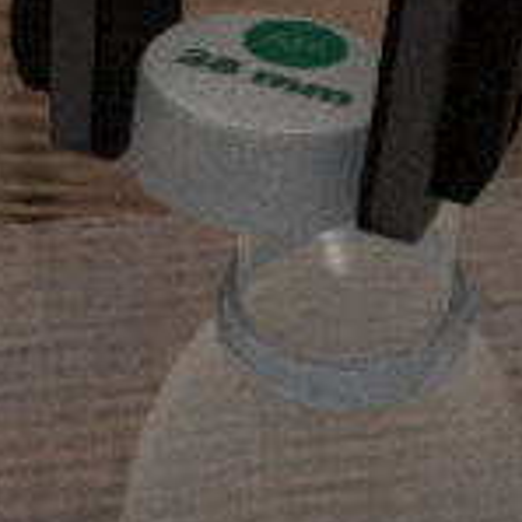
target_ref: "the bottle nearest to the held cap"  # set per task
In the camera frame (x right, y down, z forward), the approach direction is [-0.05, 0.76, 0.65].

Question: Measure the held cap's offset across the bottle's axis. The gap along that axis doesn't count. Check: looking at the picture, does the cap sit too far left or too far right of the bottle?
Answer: Too far left

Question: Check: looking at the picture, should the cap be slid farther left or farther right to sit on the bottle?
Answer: Farther right

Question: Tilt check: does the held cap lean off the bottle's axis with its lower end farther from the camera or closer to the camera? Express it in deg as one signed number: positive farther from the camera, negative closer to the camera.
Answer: -10

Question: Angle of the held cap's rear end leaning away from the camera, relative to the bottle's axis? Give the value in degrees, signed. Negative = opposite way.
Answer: 10

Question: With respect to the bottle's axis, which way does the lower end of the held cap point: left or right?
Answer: left

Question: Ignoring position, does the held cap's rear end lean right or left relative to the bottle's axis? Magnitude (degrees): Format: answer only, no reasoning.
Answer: right, 5°

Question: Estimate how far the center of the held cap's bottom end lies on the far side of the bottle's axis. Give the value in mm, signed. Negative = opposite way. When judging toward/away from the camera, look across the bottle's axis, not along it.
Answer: 2.2

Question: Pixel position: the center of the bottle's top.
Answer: (349, 209)

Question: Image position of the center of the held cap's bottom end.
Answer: (262, 166)

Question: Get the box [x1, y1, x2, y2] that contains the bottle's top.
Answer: [239, 138, 459, 286]

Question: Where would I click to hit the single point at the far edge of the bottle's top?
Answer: (347, 137)

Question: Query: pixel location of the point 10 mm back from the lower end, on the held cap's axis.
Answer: (270, 91)

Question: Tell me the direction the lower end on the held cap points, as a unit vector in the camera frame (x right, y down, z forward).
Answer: [-0.13, 0.86, 0.49]

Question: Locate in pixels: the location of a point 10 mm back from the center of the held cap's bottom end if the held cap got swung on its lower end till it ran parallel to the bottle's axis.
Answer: (262, 99)

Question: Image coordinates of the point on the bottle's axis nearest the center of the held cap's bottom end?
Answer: (350, 179)

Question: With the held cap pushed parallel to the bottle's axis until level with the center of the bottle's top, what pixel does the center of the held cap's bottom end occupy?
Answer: (263, 196)
